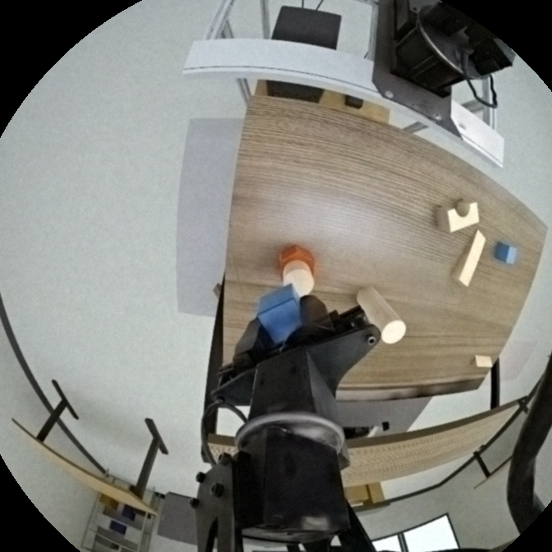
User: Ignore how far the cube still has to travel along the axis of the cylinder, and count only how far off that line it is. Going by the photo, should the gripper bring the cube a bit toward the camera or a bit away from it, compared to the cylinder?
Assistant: A bit toward the camera, 3.1 mm.
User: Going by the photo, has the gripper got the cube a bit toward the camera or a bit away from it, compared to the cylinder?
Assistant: A bit away from the camera, 3.1 mm.
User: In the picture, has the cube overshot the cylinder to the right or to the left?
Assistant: It has overshot to the left.
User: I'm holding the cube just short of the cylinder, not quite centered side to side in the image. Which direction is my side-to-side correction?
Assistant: Rightward.
